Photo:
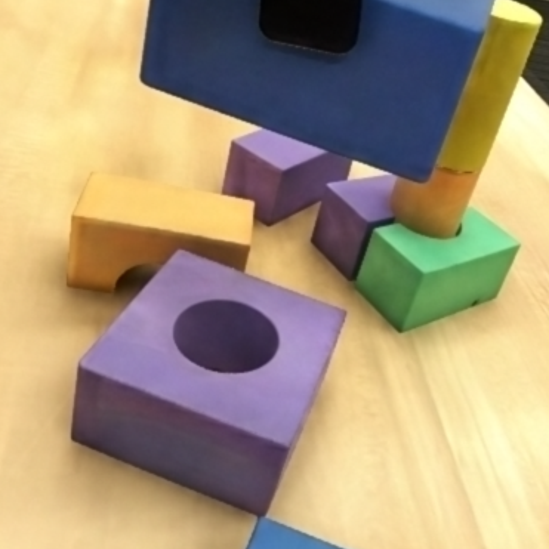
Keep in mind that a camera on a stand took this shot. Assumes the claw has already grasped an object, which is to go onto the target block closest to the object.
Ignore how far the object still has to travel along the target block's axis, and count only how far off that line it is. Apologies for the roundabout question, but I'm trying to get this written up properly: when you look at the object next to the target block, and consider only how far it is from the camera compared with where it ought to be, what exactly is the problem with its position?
It's too close to the camera
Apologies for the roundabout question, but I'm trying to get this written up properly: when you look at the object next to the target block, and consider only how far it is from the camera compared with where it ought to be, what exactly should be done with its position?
Move it farther from the camera
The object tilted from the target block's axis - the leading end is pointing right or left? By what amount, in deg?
0°
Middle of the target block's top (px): x=227, y=332
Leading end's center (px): x=319, y=87
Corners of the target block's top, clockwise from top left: x=178, y=245, x=349, y=309, x=292, y=448, x=74, y=362
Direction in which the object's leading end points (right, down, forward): [-0.25, 0.83, 0.49]
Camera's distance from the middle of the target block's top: 26.9 cm
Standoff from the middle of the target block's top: 0.1047 m
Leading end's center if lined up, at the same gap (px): x=288, y=68
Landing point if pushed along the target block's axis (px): x=251, y=354
